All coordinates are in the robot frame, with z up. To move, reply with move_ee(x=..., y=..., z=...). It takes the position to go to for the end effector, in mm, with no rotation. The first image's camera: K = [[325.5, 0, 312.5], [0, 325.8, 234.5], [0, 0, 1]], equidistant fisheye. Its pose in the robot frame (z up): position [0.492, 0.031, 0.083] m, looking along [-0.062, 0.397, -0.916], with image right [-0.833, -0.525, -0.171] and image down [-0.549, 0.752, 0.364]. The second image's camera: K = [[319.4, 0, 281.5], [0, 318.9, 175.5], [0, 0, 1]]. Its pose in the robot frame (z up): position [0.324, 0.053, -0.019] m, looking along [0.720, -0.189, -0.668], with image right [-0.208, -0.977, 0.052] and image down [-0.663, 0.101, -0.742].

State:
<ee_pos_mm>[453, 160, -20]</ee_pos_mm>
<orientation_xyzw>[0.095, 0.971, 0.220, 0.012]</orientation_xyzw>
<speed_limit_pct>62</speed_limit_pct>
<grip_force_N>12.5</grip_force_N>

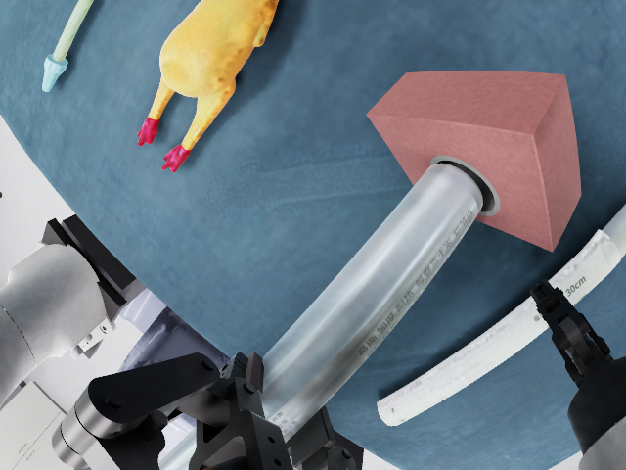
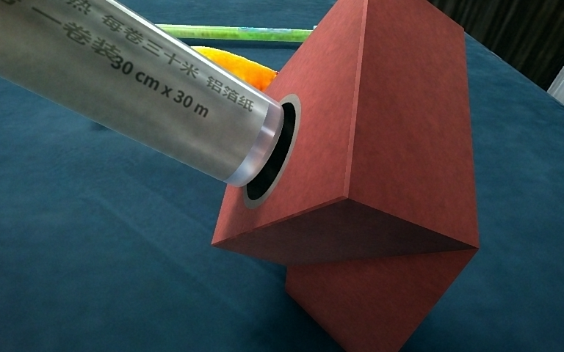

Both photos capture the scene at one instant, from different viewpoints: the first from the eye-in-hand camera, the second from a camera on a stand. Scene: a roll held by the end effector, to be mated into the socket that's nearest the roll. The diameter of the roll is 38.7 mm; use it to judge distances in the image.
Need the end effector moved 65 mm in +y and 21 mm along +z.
move_ee(x=453, y=225, z=1)

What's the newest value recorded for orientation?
[0.095, 0.971, 0.220, 0.012]
